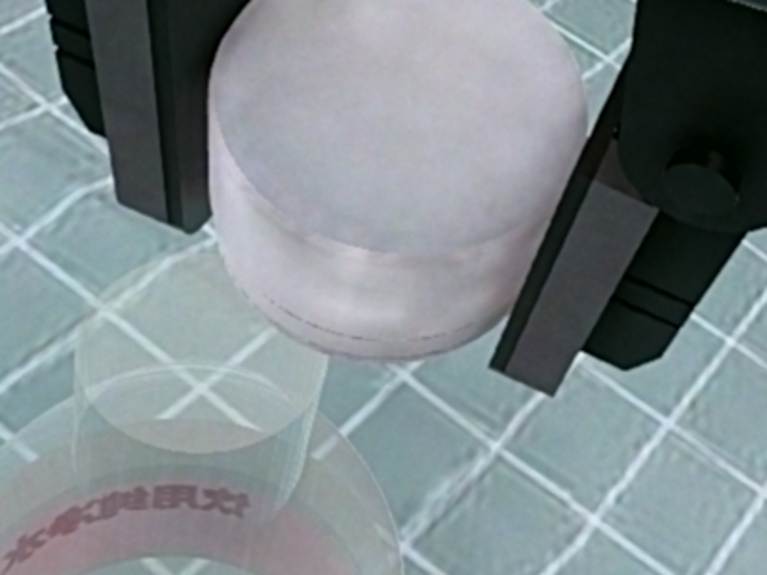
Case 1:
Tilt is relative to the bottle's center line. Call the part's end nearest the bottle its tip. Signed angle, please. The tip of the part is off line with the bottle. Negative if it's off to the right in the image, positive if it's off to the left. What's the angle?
-3°
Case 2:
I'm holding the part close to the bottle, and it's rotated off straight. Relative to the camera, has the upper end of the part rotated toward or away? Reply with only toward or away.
toward
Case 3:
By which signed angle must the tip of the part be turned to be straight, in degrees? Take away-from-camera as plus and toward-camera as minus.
-13°
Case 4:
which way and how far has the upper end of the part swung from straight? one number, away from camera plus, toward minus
-13°
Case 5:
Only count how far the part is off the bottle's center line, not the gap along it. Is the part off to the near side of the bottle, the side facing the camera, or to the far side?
near
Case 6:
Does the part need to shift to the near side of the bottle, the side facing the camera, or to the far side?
far
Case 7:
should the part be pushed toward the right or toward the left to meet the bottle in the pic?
toward the left
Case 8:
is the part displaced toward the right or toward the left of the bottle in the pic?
toward the right
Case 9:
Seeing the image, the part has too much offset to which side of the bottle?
The right
